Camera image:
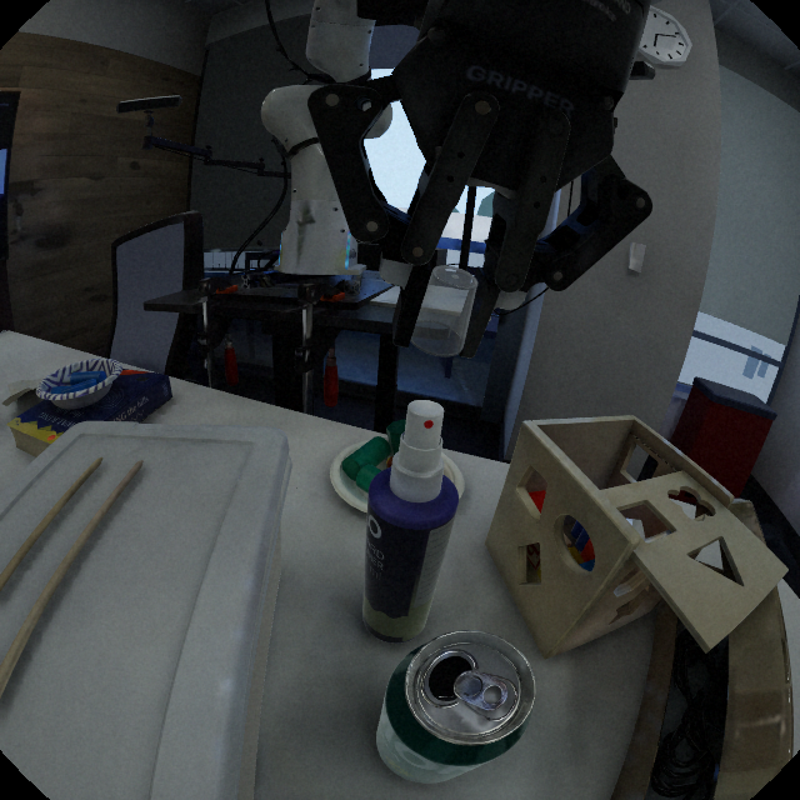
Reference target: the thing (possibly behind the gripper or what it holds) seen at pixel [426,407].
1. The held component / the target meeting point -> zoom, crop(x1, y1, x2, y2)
crop(300, 250, 540, 490)
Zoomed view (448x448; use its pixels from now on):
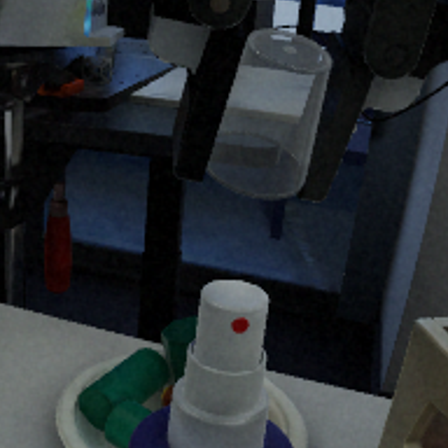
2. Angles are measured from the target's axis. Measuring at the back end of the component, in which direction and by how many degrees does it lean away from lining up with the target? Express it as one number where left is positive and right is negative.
-8.8°
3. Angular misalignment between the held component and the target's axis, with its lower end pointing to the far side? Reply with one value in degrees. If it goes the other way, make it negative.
19.0
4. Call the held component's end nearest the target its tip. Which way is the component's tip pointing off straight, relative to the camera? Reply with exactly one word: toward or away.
away
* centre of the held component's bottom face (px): (253, 164)
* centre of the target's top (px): (235, 293)
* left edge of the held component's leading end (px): (200, 151)
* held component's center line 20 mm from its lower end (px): (276, 93)
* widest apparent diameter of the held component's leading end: 109 px
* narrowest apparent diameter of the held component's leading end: 60 px
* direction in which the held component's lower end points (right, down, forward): [-0.20, 0.69, 0.70]
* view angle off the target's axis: 64.0°
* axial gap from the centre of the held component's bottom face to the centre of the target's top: 34.4 mm
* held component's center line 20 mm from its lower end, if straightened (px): (263, 82)
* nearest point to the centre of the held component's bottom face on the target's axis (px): (252, 164)
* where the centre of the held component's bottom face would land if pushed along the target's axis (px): (235, 294)
